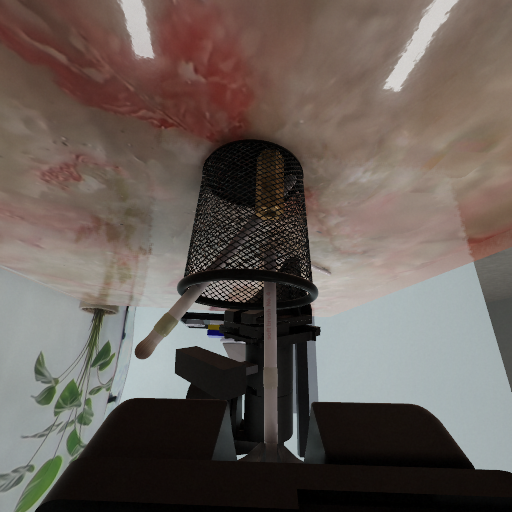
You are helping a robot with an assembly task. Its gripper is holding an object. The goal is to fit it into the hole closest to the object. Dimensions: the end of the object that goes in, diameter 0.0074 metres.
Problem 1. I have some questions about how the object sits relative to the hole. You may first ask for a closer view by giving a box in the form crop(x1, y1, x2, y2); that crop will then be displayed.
crop(210, 200, 310, 300)
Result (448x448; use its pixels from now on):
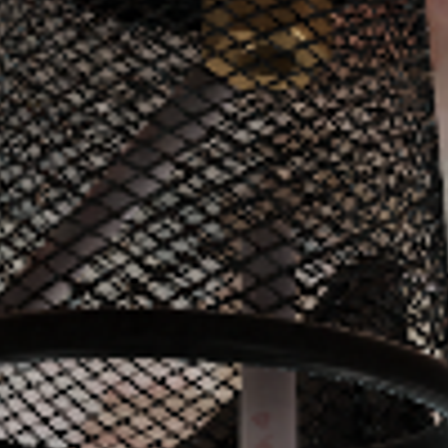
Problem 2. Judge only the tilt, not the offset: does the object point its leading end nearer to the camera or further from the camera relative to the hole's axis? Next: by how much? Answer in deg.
nearer, 6°
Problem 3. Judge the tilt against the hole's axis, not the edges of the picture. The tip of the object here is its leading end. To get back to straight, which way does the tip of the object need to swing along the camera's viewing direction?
Away from the camera
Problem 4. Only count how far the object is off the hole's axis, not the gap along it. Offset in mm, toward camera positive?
-4.9 mm
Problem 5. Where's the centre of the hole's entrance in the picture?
(266, 60)
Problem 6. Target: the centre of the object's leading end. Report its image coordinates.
(267, 217)
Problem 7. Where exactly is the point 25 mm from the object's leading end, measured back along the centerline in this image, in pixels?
(268, 397)
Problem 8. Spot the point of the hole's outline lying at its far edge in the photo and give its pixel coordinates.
(266, 76)
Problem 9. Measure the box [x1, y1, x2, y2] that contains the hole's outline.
[236, 44, 296, 76]
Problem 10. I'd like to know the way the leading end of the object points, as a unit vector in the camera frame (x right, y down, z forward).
[0.01, -0.96, 0.28]
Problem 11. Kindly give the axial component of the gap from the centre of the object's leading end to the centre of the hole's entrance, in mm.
22.1 mm
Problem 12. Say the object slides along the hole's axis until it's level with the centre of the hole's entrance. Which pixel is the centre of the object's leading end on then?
(269, 78)
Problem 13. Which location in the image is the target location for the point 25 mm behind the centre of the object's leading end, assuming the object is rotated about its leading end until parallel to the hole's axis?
(265, 394)
